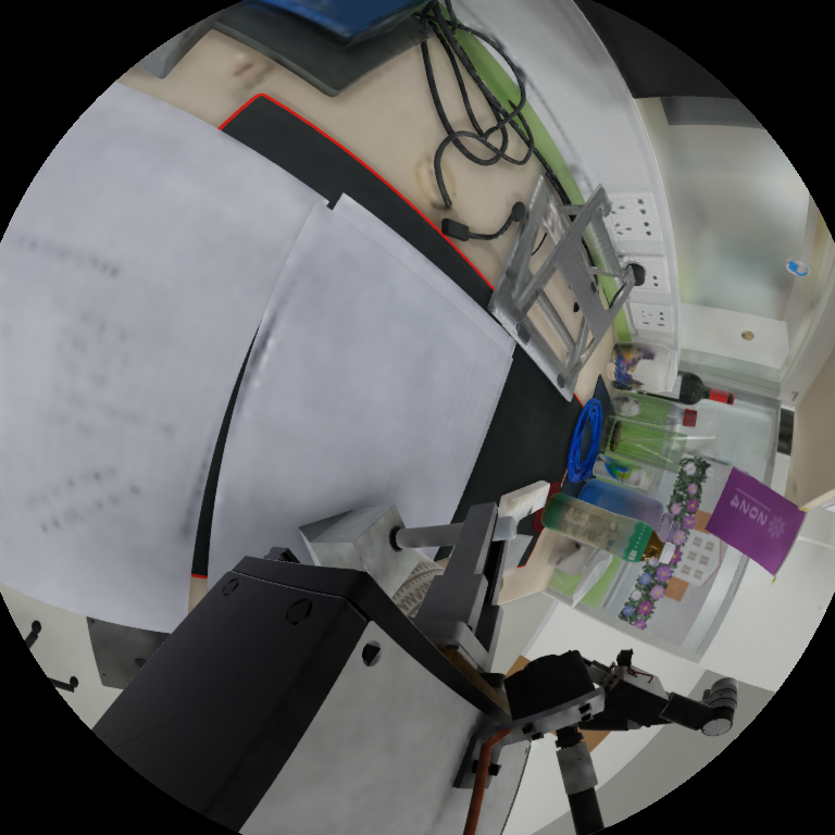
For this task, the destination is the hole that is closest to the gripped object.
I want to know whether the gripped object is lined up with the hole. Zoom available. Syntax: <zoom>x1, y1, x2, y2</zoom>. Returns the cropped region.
<zoom>370, 480, 480, 590</zoom>
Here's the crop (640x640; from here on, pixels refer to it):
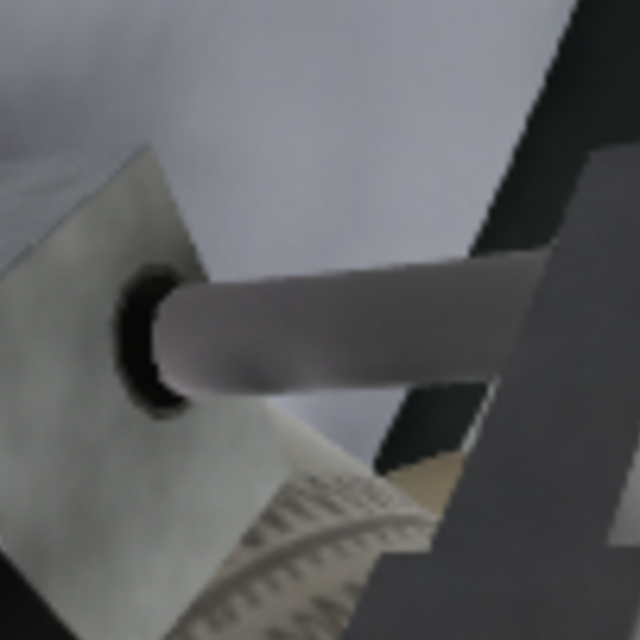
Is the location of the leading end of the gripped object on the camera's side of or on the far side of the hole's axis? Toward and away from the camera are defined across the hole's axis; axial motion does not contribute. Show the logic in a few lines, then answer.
Leading end at (181, 342), hole at (162, 341)
Gap along the axis ≈ 5.3 mm
Pushed straight in, it lands at (139, 345)
Its miss has a component of 22.5 px towards the camera
Scale that way ≈ 5.94 px/mm
Offset = 22.5 / 5.94 = 3.8 mm
=> camera's side
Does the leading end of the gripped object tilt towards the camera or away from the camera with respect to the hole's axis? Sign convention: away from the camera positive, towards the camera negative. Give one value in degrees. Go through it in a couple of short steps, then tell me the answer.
Leading end at (181, 342)
30 mm back along its center line: (447, 321)
If it were straight, that would be at (444, 319)
The difference has a component of 3.3 px away from the camera
At about 5.2 px/mm, that's 3.3 / 5.2 = 0.6 mm
Its tail end leans asin(0.6 / 30) = 1° that way, so its leading end points towards the camera
=> -1
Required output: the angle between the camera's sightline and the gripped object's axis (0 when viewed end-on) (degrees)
55
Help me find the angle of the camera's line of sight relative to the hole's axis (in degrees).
53
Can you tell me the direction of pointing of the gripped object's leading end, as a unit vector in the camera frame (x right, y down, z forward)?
[-0.84, 0.26, 0.47]
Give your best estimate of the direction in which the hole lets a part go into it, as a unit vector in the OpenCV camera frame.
[-0.83, 0.27, 0.49]
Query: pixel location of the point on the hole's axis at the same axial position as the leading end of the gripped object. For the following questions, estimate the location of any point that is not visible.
(203, 338)
